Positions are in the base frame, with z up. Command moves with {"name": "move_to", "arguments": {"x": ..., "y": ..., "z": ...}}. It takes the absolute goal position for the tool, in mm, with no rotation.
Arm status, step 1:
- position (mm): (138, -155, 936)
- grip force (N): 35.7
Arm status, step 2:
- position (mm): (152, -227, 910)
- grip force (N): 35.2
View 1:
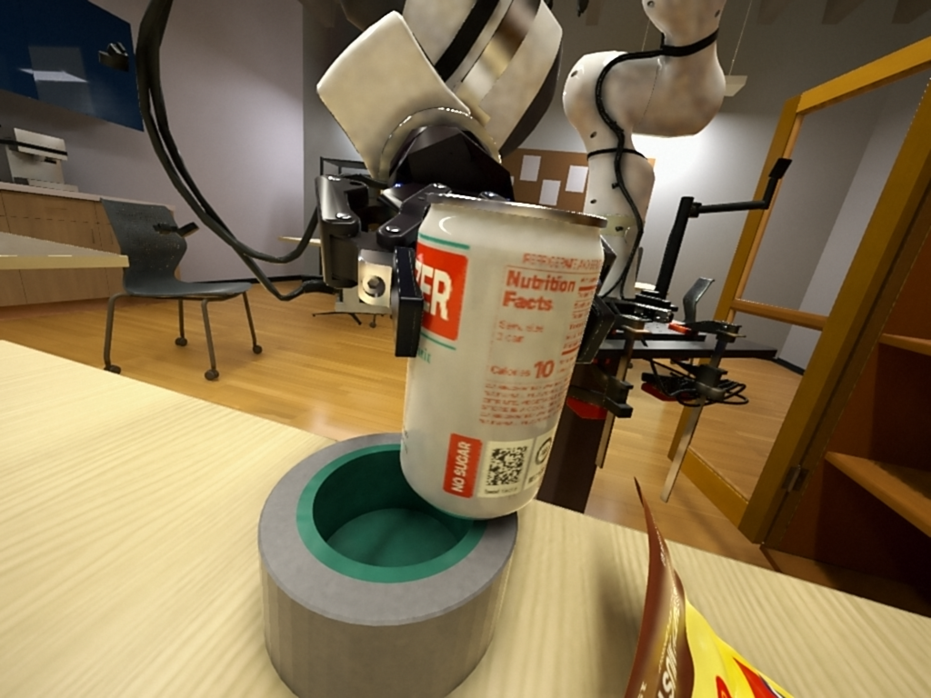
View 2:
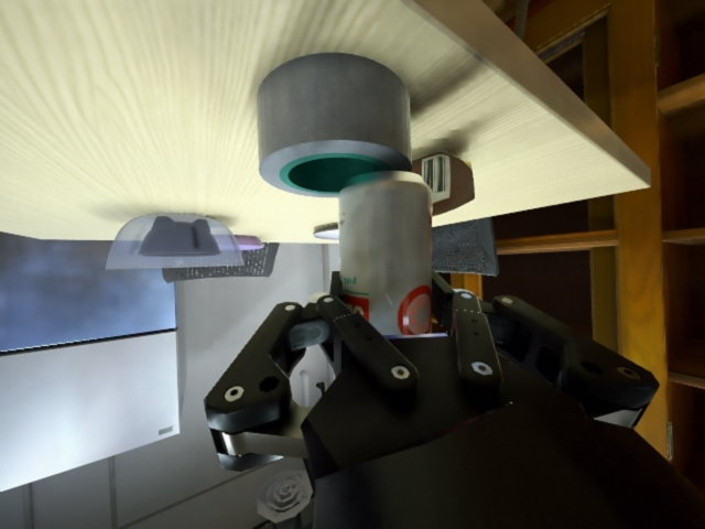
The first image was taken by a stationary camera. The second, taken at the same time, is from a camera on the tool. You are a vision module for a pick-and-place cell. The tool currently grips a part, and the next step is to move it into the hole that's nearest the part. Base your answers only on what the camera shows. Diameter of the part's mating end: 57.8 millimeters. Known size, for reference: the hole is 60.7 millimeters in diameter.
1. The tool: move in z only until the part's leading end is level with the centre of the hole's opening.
{"name": "move_to", "arguments": {"x": 152, "y": -227, "z": 906}}
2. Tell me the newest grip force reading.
35.2 N
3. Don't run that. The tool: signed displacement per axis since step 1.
(14, -72, -26)
